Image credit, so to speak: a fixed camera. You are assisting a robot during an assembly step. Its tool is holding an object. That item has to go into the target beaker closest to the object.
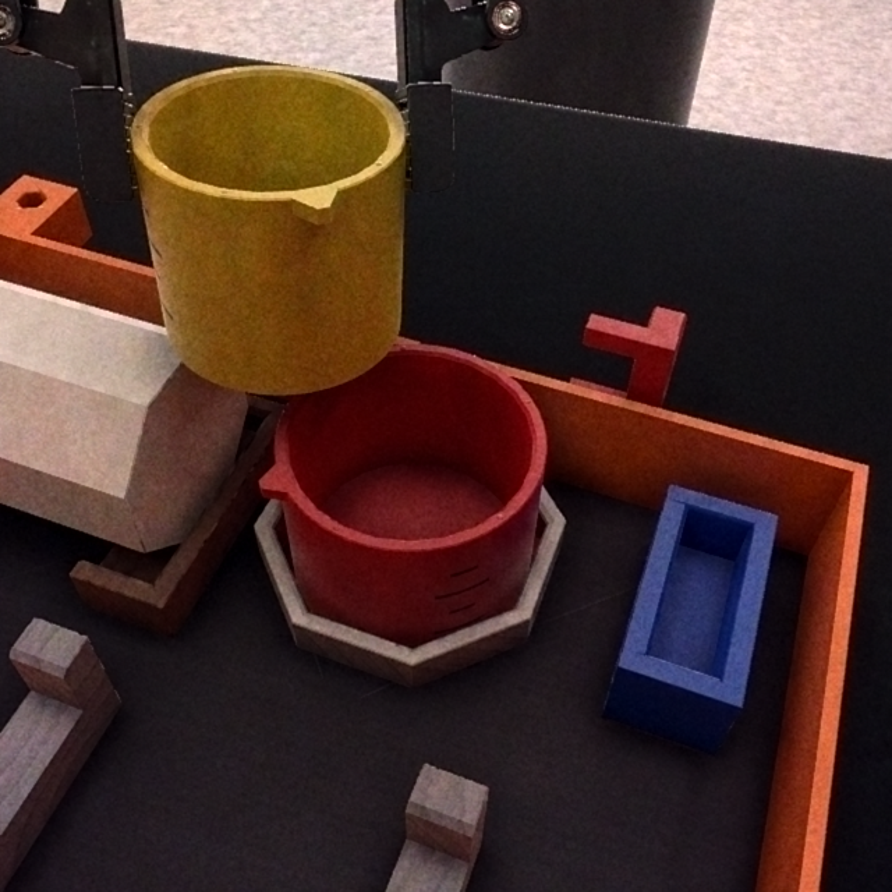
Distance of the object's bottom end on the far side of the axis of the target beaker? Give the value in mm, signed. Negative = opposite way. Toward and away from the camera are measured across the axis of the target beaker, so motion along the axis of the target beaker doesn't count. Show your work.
Bottom at [285, 318], target beaker at [411, 437]
Gap along the axis ≈ 13.7 mm
Pushed straight in, it lands at [291, 365]
Its miss has a component of 81.3 px further from the camera
Scale that way ≈ 3.44 px/mm
Offset = 81.3 / 3.44 = 23.6 mm
Final answer: +23.6
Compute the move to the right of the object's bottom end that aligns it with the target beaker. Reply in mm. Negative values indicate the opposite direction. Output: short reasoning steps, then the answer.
Bottom at [285, 318], target beaker at [411, 437]
Gap along the axis ≈ 13.7 mm
Pushed straight in, it lands at [291, 365]
Its miss has a component of 113.0 px to the left
Scale that way ≈ 4.73 px/mm
Offset = 113.0 / 4.73 = 23.9 mm
Final answer: +23.9
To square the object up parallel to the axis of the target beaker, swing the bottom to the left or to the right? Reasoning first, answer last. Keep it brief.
Bottom at [285, 318]
30 mm back along its center line: [275, 190]
If it were straight, that would be at [267, 196]
The difference has a component of 7.7 px to the right
At about 5.46 px/mm, that's 7.7 / 5.46 = 1.4 mm
Its upper end leans asin(1.4 / 30) = 3° that way, so its bottom points to the left
Final answer: Right
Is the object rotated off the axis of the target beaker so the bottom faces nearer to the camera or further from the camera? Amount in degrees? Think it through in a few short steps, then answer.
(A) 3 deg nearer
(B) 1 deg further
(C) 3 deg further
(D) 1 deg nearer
Bottom at [285, 318]
30 mm back along its center line: [275, 190]
If it were straight, that would be at [267, 196]
The difference has a component of 5.9 px further from the camera
At about 3.19 px/mm, that's 5.9 / 3.19 = 1.8 mm
Its upper end leans asin(1.8 / 30) = 3° that way, so its bottom points nearer to the camera
Final answer: A
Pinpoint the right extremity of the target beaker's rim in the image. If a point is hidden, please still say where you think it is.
[533, 427]
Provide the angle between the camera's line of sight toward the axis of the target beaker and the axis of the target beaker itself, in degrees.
41 deg
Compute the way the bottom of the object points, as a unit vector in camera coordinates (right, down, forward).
[-0.06, 0.70, 0.72]
